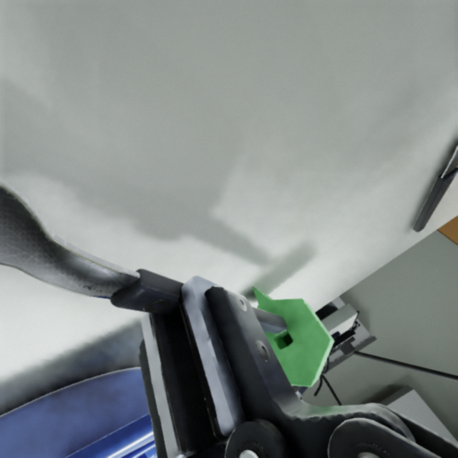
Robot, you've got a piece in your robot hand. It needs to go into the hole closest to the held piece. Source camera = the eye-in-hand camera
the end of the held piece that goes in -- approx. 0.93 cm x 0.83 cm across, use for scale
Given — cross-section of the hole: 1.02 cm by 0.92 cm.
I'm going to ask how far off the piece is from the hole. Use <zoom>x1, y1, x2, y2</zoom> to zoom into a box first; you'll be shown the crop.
<zoom>220, 290, 320, 390</zoom>
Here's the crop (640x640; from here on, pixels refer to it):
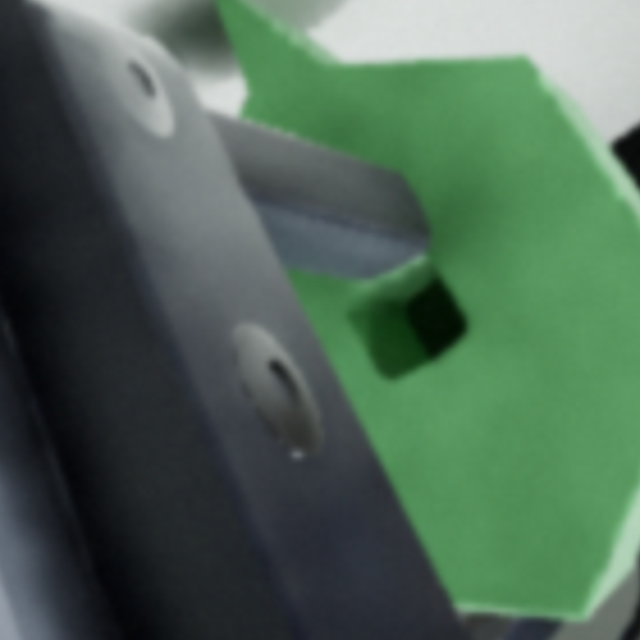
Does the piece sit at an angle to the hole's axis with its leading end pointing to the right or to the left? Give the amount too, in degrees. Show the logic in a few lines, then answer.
Leading end at (387, 228)
20 mm back along its center line: (303, 205)
If it were straight, that would be at (331, 213)
The difference has a component of 27.5 px to the left
At about 11.36 px/mm, that's 27.5 / 11.36 = 2.4 mm
Its back end leans asin(2.4 / 20) = 7° that way, so its leading end points to the right
Final answer: Right, 7 degrees
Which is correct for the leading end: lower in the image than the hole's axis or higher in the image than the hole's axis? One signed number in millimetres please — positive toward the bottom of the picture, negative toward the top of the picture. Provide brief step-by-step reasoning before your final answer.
Leading end at (387, 228), hole at (404, 315)
Gap along the axis ≈ 7.3 mm
Pushed straight in, it lands at (404, 232)
Its miss has a component of 82.7 px toward the top of the picture
Scale that way ≈ 11.04 px/mm
Offset = 82.7 / 11.04 = 7.5 mm
Final answer: -7.5
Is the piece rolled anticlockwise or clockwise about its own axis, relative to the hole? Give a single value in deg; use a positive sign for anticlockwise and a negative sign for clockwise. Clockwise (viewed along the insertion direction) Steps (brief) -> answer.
Across its leading end, its midline runs from (370, 190) to (404, 267)
Matched to the hole, that would run from (367, 192) to (408, 265)
So it's rolled about 6° clockwise
Final answer: -6
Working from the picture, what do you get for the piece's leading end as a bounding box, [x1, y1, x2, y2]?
[340, 178, 436, 278]
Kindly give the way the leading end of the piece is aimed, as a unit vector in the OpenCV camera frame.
[0.52, 0.40, 0.75]
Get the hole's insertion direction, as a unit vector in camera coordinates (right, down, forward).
[0.41, 0.39, 0.82]
